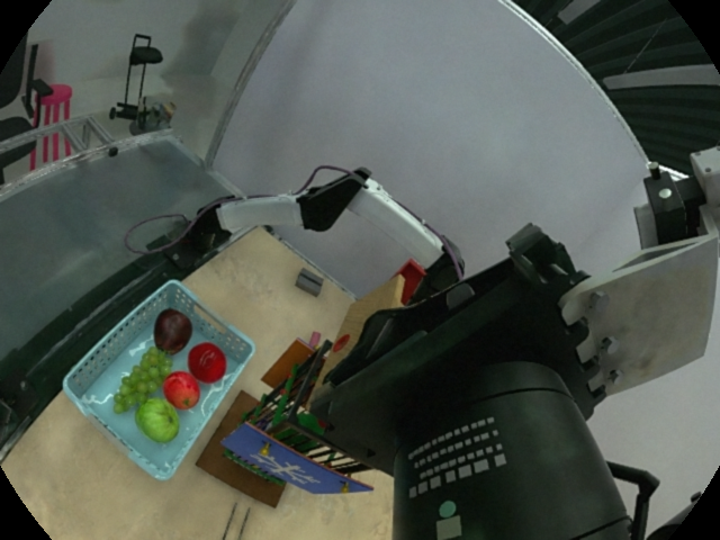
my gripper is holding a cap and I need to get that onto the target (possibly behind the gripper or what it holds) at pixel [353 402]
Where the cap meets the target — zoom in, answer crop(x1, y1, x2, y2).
crop(220, 260, 480, 520)
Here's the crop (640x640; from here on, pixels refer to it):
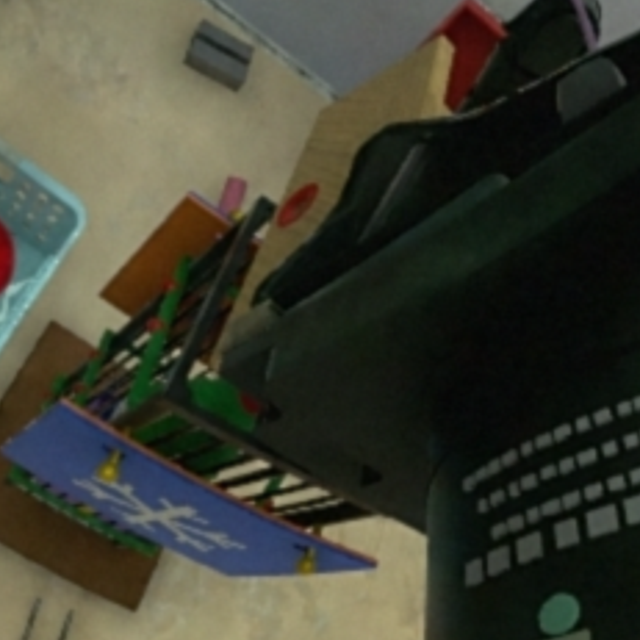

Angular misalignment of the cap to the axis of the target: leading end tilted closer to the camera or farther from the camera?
Closer

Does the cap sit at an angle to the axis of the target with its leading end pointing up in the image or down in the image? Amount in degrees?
Up, 9°

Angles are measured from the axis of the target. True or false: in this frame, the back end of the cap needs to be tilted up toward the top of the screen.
True
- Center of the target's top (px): (327, 352)
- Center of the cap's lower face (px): (388, 316)
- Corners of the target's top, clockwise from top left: (261, 192), (445, 311), (402, 517), (162, 397)
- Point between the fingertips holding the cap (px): (428, 141)
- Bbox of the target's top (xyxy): [162, 192, 445, 517]
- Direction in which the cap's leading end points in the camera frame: [-0.71, 0.50, 0.50]
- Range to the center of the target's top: 26.4 cm
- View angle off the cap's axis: 52°
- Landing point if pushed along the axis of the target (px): (325, 351)
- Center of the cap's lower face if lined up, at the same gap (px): (390, 317)
